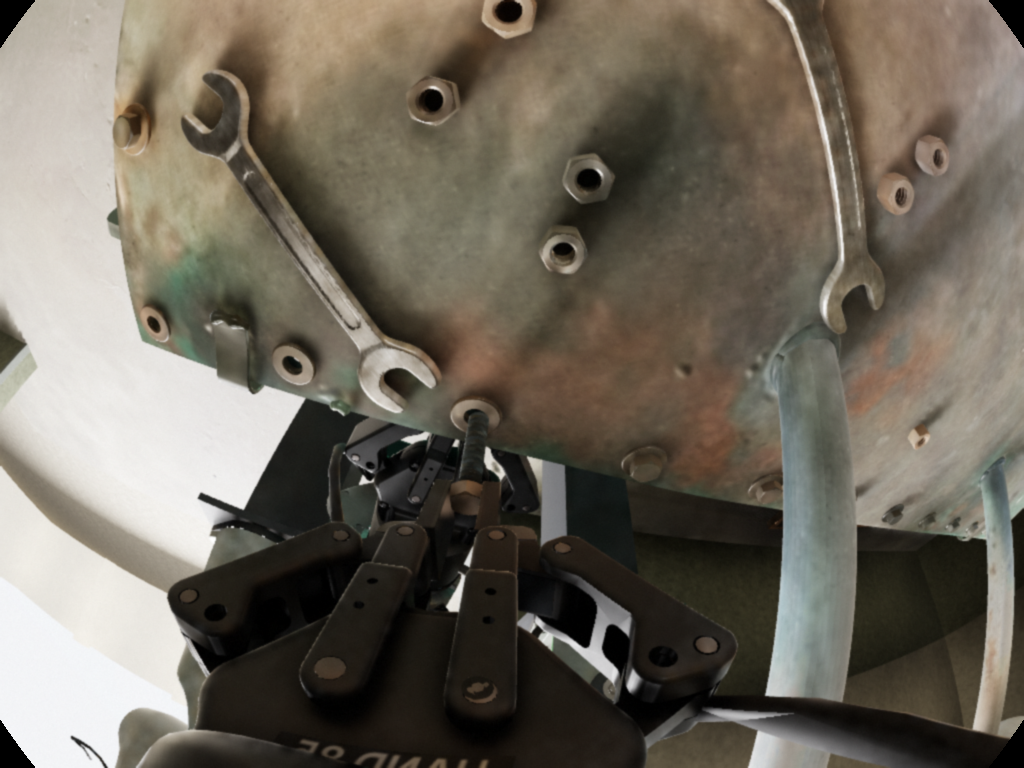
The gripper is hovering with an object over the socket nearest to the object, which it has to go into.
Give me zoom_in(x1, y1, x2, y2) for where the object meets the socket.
zoom_in(430, 380, 530, 480)
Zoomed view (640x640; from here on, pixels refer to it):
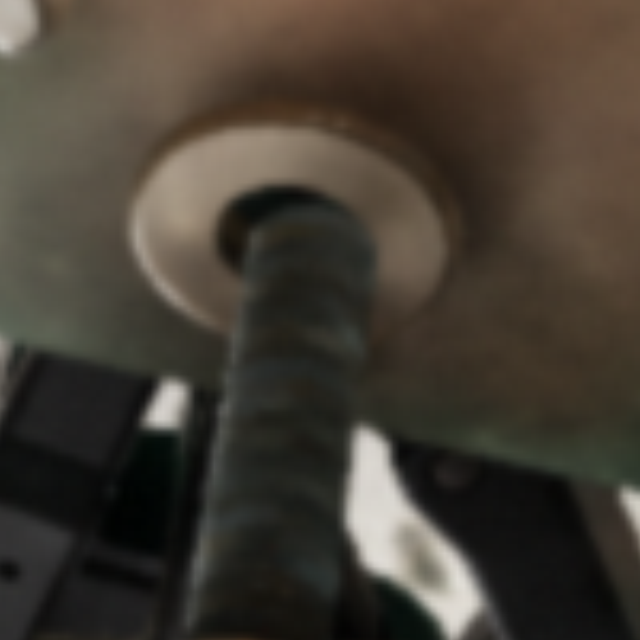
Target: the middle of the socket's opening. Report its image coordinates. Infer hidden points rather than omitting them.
[292, 240]
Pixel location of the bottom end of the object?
[315, 244]
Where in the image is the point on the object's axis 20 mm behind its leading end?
[283, 461]
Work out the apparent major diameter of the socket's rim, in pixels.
157
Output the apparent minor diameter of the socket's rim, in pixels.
112
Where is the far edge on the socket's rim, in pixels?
[282, 295]
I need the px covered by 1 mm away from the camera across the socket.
10.1
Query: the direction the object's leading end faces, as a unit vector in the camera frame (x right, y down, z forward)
[0.05, -0.64, 0.77]
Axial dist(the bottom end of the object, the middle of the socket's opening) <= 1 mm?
No
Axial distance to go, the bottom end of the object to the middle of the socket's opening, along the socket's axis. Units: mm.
2.8 mm
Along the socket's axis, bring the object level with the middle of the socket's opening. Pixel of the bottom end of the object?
[319, 217]
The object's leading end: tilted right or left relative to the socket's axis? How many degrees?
1° left
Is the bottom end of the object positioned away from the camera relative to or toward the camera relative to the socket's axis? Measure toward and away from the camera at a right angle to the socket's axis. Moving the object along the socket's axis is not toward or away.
Toward
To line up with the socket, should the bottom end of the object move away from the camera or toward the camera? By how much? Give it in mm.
2.8 mm away
